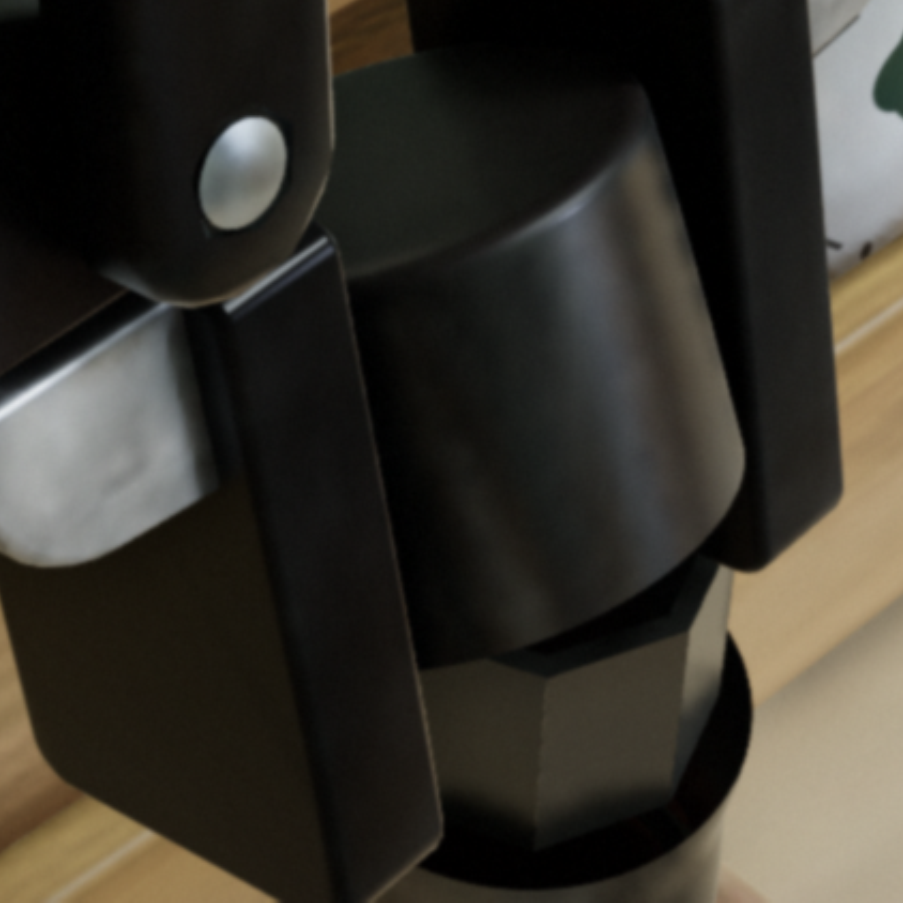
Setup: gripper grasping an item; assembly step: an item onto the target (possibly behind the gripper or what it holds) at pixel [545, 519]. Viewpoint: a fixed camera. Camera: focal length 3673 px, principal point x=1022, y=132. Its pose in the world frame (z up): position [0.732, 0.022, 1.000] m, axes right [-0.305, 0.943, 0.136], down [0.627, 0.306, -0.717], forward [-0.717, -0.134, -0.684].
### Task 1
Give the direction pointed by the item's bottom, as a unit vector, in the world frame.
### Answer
[0.18, 0.43, -0.88]
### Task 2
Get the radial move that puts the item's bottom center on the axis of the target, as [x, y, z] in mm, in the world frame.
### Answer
[-12.6, -1.9, 0.0]
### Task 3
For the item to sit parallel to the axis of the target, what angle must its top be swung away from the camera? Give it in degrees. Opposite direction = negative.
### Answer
-20
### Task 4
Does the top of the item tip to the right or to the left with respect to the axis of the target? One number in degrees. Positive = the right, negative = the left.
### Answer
-20
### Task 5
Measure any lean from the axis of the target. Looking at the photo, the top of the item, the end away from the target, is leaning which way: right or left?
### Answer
left
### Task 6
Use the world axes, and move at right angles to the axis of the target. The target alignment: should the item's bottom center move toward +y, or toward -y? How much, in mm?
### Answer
-y, 1.9 mm
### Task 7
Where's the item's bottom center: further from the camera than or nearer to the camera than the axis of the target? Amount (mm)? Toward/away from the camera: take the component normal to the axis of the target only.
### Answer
Nearer, 12.5 mm
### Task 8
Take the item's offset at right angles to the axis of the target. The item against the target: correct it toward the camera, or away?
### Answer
away
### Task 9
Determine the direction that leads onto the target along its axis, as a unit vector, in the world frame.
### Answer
[0.00, 0.00, -1.00]
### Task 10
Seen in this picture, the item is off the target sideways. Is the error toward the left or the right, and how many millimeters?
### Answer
Toward the left, 2.7 mm
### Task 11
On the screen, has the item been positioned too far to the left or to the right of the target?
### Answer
It has been positioned too far to the left.
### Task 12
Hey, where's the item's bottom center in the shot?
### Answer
x=493, y=519
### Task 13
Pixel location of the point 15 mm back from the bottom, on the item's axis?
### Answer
x=402, y=259
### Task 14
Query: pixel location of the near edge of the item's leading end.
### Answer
x=448, y=668
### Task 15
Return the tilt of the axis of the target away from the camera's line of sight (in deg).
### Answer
40°
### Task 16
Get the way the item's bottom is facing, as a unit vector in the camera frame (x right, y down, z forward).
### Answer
[0.23, 0.88, 0.42]
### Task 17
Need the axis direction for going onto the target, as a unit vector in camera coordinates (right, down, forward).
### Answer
[-0.14, 0.72, 0.68]
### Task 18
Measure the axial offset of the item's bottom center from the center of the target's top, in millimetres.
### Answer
14.7 mm
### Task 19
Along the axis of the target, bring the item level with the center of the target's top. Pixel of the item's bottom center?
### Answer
x=482, y=700
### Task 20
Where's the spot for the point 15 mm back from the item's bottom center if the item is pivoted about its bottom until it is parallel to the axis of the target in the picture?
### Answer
x=504, y=313
